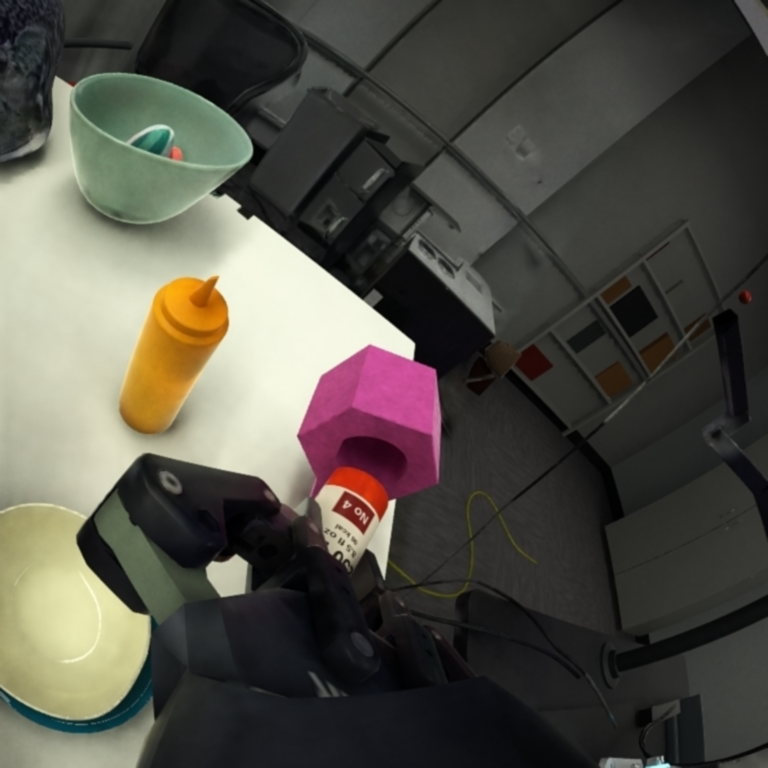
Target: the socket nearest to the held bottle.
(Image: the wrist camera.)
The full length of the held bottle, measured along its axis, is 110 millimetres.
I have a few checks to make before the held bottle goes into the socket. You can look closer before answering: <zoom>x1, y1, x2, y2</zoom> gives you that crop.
<zoom>280, 410, 480, 610</zoom>
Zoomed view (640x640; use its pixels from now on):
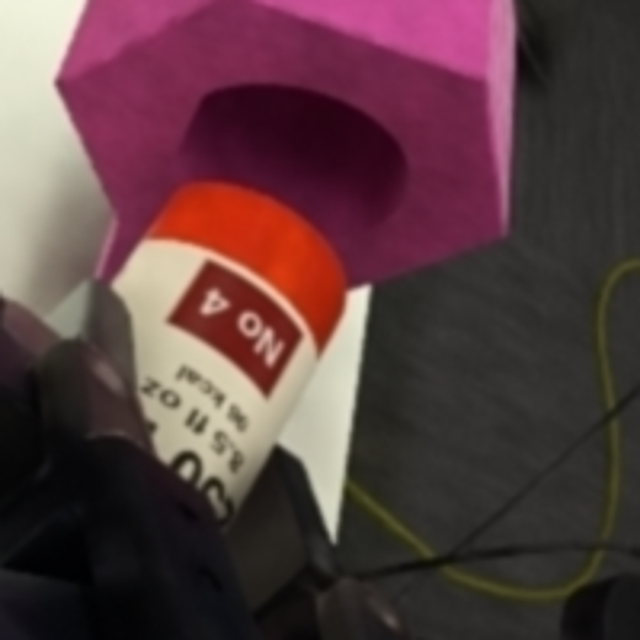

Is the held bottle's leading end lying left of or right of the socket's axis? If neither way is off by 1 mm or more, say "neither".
Left

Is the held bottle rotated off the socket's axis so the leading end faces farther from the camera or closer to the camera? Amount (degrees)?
2° farther

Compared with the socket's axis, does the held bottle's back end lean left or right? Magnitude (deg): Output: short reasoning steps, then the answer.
Leading end at [255, 250]
30 mm back along its center line: [163, 400]
If it were straight, that would be at [218, 423]
The difference has a component of 58.7 px left
At about 7.28 px/mm, that's 58.7 / 7.28 = 8.1 mm
Its back end leans asin(8.1 / 30) = 16° that way, so its leading end points right
Final answer: 16° left

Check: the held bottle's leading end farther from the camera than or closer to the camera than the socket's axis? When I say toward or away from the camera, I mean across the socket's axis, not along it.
Farther

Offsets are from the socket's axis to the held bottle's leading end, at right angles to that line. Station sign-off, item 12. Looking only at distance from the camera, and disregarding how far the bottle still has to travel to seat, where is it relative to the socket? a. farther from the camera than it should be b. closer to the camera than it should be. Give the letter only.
a

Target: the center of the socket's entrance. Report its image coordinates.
[285, 167]

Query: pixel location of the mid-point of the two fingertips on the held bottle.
[148, 415]

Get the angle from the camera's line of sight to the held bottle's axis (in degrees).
55

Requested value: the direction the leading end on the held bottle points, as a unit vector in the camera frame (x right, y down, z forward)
[0.38, -0.53, 0.76]

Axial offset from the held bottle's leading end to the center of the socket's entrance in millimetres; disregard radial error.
9.3 mm

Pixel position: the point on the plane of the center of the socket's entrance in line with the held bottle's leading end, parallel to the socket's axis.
[265, 202]
